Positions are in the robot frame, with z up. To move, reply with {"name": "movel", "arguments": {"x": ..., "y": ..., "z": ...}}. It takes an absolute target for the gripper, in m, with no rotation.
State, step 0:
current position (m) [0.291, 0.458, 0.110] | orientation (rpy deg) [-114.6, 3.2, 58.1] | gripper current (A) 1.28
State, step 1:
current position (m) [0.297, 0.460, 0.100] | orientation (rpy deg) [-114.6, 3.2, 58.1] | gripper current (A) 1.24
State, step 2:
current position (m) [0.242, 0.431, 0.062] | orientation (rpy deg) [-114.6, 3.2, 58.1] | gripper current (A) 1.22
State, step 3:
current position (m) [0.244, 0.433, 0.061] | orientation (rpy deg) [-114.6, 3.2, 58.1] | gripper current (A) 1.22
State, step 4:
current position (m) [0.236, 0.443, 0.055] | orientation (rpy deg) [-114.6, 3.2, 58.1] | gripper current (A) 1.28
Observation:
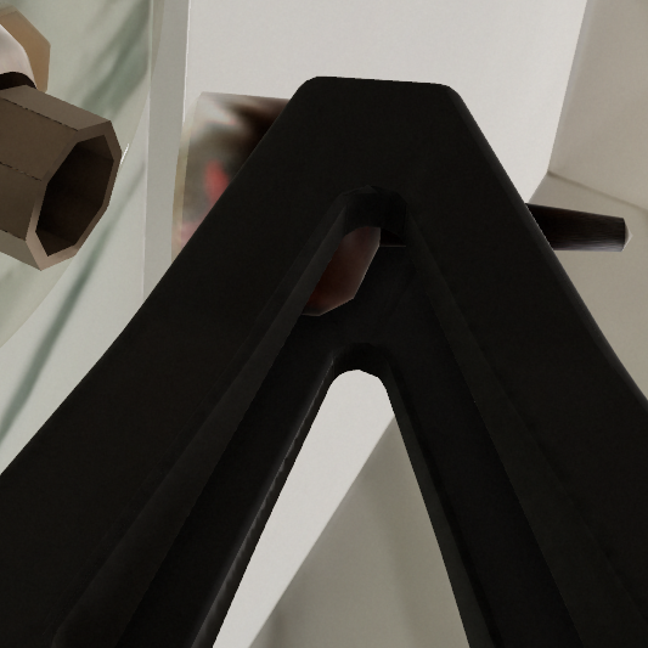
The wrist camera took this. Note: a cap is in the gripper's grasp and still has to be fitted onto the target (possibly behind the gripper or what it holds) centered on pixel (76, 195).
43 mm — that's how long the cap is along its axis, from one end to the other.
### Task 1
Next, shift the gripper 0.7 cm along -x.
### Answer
{"name": "movel", "arguments": {"x": 0.229, "y": 0.443, "z": 0.055}}

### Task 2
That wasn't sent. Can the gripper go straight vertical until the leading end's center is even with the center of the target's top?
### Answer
{"name": "movel", "arguments": {"x": 0.236, "y": 0.443, "z": 0.045}}

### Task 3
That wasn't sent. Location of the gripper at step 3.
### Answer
[0.244, 0.433, 0.061]
